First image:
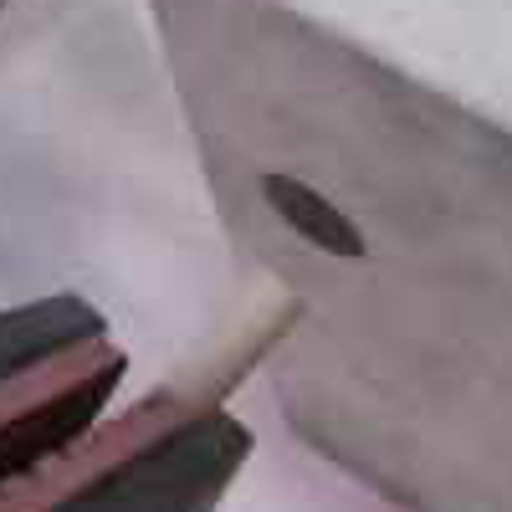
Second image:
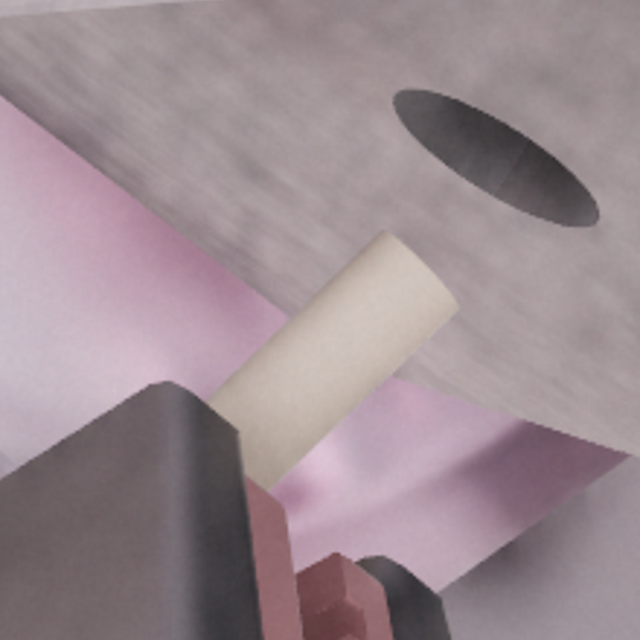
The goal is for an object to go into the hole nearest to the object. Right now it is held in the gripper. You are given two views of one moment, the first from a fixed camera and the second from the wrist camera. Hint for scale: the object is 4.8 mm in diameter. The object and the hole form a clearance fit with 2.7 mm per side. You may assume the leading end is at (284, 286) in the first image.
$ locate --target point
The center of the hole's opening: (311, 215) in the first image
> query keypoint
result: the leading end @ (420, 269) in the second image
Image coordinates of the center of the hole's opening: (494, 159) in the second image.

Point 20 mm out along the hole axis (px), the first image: (147, 429)
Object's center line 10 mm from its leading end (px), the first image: (193, 388)
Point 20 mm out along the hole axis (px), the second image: (237, 553)
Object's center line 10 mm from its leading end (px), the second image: (254, 428)
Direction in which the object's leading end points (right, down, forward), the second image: [0.72, -0.69, -0.02]
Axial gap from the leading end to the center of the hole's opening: 5.3 mm
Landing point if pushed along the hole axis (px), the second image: (484, 170)
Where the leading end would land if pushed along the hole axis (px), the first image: (324, 233)
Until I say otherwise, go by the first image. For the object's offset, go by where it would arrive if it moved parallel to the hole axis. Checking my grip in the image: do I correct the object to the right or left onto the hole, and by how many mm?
Left, 1.7 mm
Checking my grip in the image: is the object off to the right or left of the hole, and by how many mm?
Right, 1.7 mm
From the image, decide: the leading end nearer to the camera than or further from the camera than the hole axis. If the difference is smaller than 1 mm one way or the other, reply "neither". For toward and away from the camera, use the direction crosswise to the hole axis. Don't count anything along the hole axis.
Further
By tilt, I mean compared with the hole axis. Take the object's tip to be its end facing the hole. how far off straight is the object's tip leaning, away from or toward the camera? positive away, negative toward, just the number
-13°
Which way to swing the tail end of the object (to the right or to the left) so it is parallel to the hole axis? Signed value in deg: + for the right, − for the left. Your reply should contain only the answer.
4
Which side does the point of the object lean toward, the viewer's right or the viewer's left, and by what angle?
The viewer's right, 4°
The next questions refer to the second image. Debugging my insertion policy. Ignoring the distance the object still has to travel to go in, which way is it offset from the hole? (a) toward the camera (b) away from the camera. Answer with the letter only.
b
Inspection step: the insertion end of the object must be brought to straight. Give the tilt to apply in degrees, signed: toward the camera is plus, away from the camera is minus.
-5°
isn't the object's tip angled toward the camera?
yes
